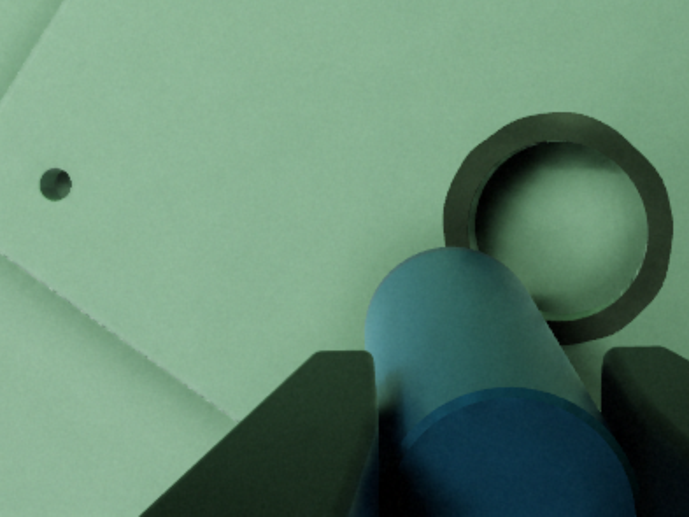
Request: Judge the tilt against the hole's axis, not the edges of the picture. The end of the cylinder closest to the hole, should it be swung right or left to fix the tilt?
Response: It should be swung right.
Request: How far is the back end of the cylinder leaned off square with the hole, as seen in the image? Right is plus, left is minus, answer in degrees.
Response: 10°
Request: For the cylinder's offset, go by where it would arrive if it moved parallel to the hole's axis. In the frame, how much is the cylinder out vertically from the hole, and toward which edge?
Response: 9 mm, toward the bottom edge
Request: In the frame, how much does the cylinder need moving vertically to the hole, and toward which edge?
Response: 9 mm, toward the top edge
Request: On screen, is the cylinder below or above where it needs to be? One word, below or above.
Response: below
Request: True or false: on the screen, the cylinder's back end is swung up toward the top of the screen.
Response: False
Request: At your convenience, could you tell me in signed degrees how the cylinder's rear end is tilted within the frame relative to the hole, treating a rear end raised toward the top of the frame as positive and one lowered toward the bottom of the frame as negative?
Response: -7°
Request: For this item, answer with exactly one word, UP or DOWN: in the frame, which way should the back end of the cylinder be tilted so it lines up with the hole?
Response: UP
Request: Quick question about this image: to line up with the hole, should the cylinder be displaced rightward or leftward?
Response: It should be displaced rightward.
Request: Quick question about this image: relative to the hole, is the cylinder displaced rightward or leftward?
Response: It's displaced leftward.
